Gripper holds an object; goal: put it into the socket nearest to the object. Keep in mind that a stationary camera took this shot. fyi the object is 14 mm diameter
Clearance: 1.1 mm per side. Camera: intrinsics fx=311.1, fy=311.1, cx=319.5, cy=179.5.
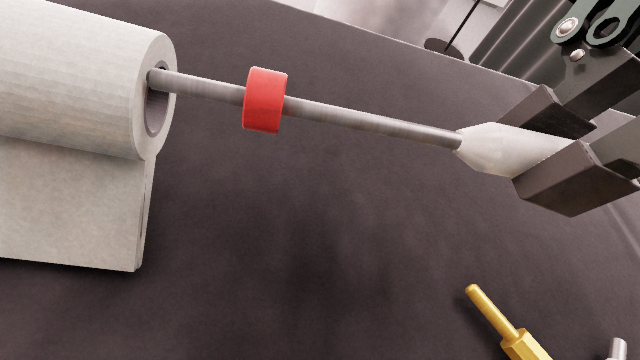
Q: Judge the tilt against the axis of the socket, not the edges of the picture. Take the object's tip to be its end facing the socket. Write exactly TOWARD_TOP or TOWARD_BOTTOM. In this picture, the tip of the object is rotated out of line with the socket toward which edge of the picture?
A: TOWARD_BOTTOM
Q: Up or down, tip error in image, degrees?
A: Down 2°
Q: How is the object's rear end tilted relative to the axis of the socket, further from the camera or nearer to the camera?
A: nearer
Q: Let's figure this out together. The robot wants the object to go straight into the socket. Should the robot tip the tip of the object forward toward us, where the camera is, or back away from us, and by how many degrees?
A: Forward toward us, 2 degrees.
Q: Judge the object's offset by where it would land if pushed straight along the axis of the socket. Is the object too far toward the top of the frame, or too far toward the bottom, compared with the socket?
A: Too far toward the top
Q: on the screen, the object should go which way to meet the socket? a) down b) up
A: a
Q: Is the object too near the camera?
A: Yes
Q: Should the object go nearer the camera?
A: No
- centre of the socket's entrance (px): (158, 100)
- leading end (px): (148, 77)
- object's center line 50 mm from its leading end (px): (368, 122)
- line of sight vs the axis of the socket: 73°
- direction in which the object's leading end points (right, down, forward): [-0.97, -0.16, -0.17]
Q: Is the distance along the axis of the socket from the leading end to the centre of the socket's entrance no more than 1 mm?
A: yes
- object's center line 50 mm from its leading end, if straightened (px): (364, 129)
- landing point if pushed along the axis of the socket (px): (147, 77)
